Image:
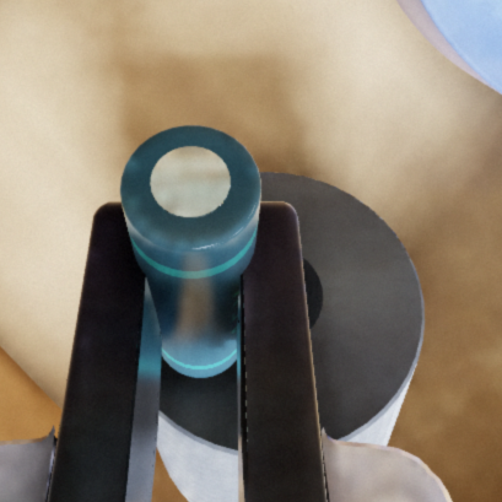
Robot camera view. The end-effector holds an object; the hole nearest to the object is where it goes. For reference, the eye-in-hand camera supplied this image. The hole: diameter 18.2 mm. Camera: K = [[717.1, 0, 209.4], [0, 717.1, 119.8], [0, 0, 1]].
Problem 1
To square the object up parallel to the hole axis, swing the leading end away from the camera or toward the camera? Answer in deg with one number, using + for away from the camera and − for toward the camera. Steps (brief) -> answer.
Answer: Leading end at (200, 334)
50 mm back along its center line: (190, 182)
If it were straight, that would be at (161, 123)
The difference has a component of 58.0 px toward the camera
At about 7.93 px/mm, that's 58.0 / 7.93 = 7.3 mm
Its rear end leans asin(7.3 / 50) = 8° that way, so its leading end points away from the camera
So: -8
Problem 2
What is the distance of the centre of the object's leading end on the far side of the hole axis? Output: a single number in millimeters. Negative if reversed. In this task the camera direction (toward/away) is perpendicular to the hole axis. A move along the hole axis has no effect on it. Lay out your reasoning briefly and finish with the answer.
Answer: Leading end at (200, 334), hole at (266, 293)
Gap along the axis ≈ 1.5 mm
Pushed straight in, it lands at (201, 339)
Its miss has a component of 38.9 px toward the camera
Scale that way ≈ 5.89 px/mm
Offset = 38.9 / 5.89 = 6.6 mm
So: -6.6
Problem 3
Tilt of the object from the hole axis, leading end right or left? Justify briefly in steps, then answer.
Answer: Leading end at (200, 334)
50 mm back along its center line: (190, 182)
If it were straight, that would be at (161, 123)
The difference has a component of 25.5 px right
At about 10.16 px/mm, that's 25.5 / 10.16 = 2.5 mm
Its rear end leans asin(2.5 / 50) = 3° that way, so its leading end points left
So: left
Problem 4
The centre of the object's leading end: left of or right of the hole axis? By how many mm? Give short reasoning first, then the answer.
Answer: Leading end at (200, 334), hole at (266, 293)
Gap along the axis ≈ 1.5 mm
Pushed straight in, it lands at (201, 339)
Its miss has a component of 68.5 px left
Scale that way ≈ 6.31 px/mm
Offset = 68.5 / 6.31 = 10.9 mm
So: left, 10.9 mm
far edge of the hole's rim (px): (259, 244)
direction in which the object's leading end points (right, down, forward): [0.01, 0.54, 0.84]
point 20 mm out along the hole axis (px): (264, 226)
